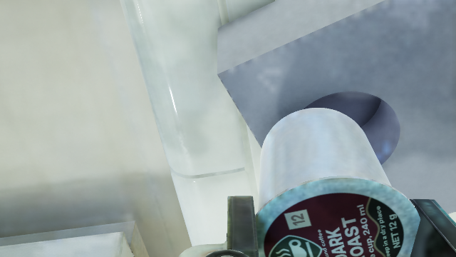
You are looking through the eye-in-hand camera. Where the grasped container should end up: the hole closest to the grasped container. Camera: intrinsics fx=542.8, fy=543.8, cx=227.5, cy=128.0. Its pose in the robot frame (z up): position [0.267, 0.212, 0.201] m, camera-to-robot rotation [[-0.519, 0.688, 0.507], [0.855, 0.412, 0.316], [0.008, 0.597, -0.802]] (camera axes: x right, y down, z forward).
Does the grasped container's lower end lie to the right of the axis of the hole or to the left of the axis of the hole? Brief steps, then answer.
Leading end at (312, 146), hole at (343, 138)
Gap along the axis ≈ 11.8 mm
Pushed straight in, it lands at (308, 126)
Its miss has a component of 30.9 px left
Scale that way ≈ 2.67 px/mm
Offset = 30.9 / 2.67 = 11.6 mm
=> left

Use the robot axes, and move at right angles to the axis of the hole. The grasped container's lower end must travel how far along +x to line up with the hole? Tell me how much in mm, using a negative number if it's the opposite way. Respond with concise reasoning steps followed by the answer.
Move right ≈ 11.6 mm, along [-0.75, 0.66, 0.00]
Move to the far side ≈ 9.5 mm, along [0.66, 0.75, 0.00]
x: 11.6 × -0.75 + 9.5 × 0.66 = -2.4 mm
=> -2.4

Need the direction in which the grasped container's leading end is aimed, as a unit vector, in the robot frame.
[0.01, 0.01, -1.00]

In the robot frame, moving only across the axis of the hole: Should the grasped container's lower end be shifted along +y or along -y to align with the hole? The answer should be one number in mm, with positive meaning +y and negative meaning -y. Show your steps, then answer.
Move right ≈ 11.6 mm, along [-0.75, 0.66, 0.00]
Move to the far side ≈ 9.5 mm, along [0.66, 0.75, 0.00]
y: 11.6 × 0.66 + 9.5 × 0.75 = 14.8 mm
=> 14.8

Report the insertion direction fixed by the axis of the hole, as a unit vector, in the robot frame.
[0.00, 0.00, -1.00]

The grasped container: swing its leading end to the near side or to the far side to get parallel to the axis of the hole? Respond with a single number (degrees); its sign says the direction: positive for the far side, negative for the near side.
-1

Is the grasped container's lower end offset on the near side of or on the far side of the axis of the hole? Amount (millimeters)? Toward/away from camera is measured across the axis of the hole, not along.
9.5 mm to the near side

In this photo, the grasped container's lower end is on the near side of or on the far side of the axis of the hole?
near side

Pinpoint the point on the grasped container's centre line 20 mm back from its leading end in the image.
(320, 184)

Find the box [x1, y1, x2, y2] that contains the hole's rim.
[287, 91, 400, 180]

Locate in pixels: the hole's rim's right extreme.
(399, 125)

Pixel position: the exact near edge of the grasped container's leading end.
(301, 107)

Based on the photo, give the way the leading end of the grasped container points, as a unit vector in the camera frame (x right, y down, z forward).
[0.00, -0.59, 0.81]

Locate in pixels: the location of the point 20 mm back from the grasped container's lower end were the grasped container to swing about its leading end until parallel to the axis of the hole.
(320, 184)

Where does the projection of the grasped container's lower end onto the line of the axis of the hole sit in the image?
(348, 158)
